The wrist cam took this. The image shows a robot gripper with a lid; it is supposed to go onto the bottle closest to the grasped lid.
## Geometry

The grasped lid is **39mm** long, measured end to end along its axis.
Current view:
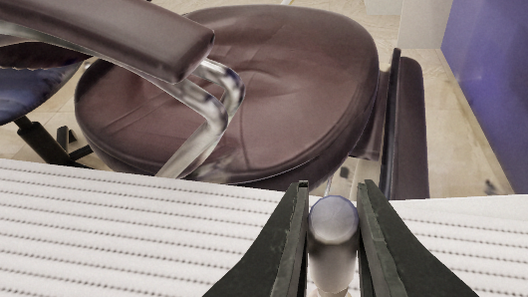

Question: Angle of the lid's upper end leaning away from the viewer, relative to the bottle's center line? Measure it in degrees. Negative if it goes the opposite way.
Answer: -3
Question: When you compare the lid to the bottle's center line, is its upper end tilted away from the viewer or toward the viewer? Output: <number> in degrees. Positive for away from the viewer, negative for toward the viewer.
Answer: -3
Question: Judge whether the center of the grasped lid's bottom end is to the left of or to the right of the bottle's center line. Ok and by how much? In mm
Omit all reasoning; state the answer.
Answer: 0.2 mm left
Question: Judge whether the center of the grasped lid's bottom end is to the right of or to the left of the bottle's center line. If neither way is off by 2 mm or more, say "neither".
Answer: neither
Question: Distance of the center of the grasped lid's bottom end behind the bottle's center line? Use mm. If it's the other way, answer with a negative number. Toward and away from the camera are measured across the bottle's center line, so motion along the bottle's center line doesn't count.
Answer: 0.2
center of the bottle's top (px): [332, 283]
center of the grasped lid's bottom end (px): [332, 268]
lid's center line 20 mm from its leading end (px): [332, 245]
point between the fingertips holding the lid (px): [332, 196]
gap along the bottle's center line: 14.0 mm
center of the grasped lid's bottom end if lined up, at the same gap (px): [332, 268]
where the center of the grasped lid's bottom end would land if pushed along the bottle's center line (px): [332, 283]
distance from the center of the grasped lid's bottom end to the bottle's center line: 0.2 mm
